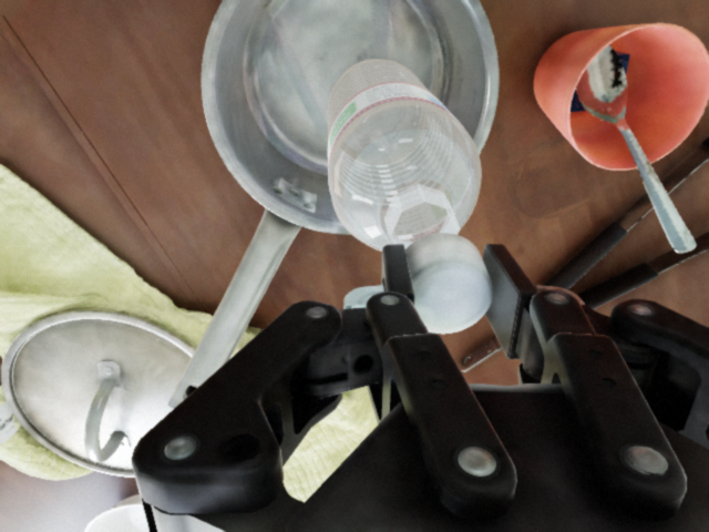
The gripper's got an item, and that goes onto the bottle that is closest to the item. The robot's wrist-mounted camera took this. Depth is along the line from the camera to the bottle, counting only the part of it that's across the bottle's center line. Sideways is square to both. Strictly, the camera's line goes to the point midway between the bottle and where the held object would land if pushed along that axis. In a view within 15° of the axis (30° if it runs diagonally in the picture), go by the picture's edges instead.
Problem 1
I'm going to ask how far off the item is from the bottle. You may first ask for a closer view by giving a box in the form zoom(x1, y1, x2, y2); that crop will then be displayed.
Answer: zoom(320, 140, 510, 330)
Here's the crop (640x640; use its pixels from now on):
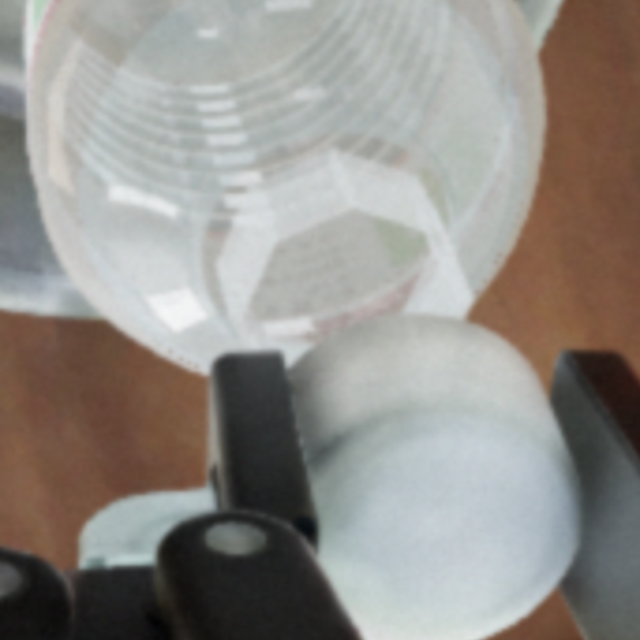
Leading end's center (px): (401, 441)
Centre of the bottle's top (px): (351, 308)
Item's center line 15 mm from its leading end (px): (426, 525)
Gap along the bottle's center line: 6.1 mm
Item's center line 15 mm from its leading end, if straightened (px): (432, 521)
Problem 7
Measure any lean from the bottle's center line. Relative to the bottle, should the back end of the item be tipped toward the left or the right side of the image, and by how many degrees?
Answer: Toward the right side, 3 degrees
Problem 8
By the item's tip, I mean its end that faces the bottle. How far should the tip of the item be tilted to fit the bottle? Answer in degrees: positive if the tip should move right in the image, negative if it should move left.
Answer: -3°
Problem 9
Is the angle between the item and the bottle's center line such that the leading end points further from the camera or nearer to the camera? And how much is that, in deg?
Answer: Nearer, 1°
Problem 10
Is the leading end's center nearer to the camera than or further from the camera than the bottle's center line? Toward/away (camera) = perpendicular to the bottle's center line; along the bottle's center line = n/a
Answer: Further
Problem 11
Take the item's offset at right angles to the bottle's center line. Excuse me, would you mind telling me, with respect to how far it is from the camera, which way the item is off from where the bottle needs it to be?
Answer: Too far from the camera
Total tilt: 3°
